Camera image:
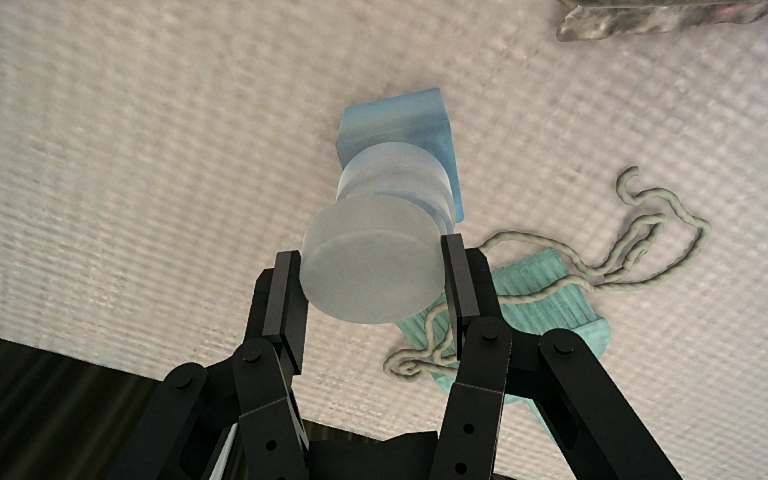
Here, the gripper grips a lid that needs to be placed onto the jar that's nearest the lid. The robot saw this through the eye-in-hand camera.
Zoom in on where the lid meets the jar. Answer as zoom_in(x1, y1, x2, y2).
zoom_in(210, 80, 500, 370)
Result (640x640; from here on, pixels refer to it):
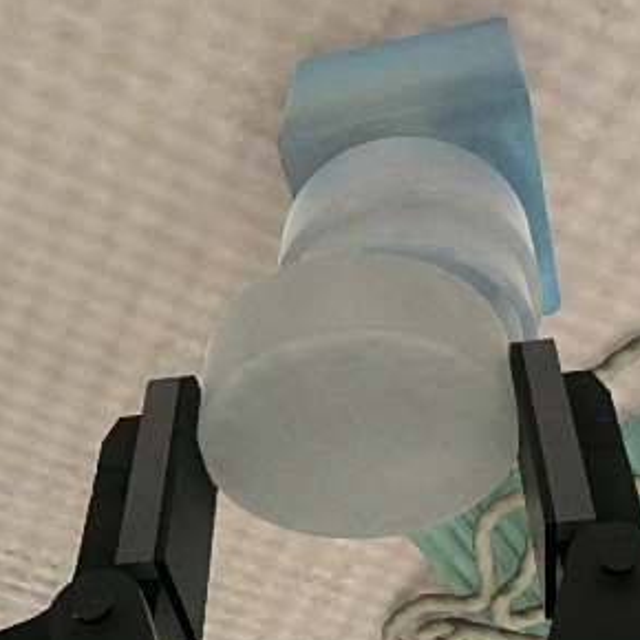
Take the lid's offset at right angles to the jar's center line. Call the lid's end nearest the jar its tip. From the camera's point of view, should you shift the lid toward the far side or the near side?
The far side
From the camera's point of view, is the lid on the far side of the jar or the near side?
The near side
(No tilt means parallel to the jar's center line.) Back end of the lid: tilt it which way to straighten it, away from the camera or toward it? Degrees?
Toward the camera, 13°
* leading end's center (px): [358, 364]
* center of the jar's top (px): [408, 357]
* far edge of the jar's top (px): [406, 461]
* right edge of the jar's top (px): [540, 359]
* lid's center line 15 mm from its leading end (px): [359, 433]
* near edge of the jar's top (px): [411, 240]
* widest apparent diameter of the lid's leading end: 303 px
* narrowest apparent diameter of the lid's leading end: 208 px
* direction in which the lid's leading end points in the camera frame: [-0.03, -0.72, 0.70]
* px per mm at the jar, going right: 5.8
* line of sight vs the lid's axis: 46°
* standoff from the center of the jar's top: 6.9 mm
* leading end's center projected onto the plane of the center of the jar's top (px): [359, 342]
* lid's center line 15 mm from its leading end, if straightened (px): [355, 417]
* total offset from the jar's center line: 9.1 mm
